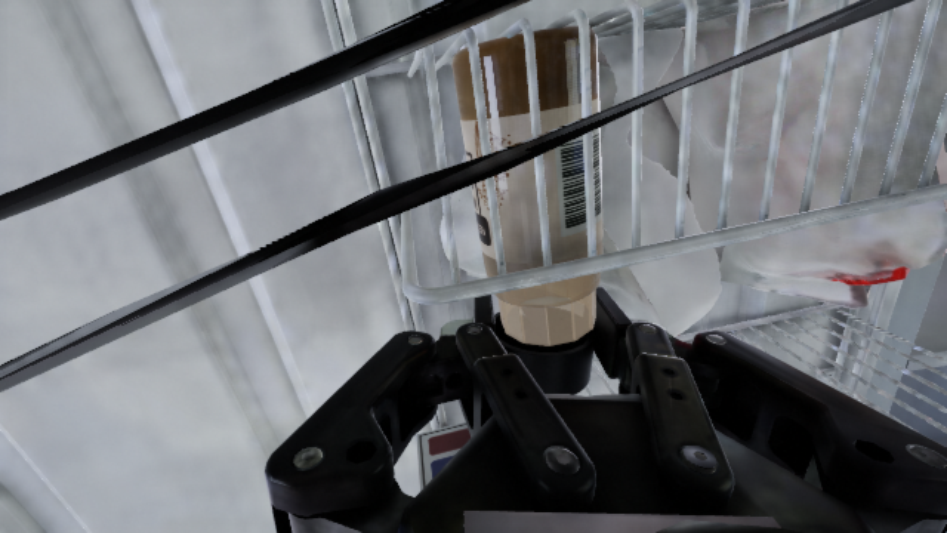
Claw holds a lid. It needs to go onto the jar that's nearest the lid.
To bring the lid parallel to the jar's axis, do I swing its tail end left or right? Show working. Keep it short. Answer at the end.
Leading end at (540, 327)
20 mm back along its center line: (537, 368)
If it were straight, that would be at (543, 365)
The difference has a component of 6.1 px left
At about 2.33 px/mm, that's 6.1 / 2.33 = 2.6 mm
Its tail end leans asin(2.6 / 20) = 7° that way, so its leading end points right
Answer: right
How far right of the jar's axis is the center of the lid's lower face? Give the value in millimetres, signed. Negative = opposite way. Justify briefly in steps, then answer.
Leading end at (540, 327), jar at (547, 318)
Gap along the axis ≈ 4.1 mm
Pushed straight on, it lands at (539, 318)
Its miss has a component of 8.2 px left
Scale that way ≈ 2.48 px/mm
Offset = 8.2 / 2.48 = 3.3 mm
Answer: -3.3
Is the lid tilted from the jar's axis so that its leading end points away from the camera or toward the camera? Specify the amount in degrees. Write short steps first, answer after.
Leading end at (540, 327)
20 mm back along its center line: (537, 368)
If it were straight, that would be at (543, 365)
The difference has a component of 3.4 px toward the camera
At about 1.52 px/mm, that's 3.4 / 1.52 = 2.2 mm
Its tail end leans asin(2.2 / 20) = 6° that way, so its leading end points away from the camera
Answer: away, 6 deg
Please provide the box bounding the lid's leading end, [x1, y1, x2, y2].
[487, 304, 595, 355]
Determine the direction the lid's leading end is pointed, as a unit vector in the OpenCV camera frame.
[0.00, -0.94, -0.33]
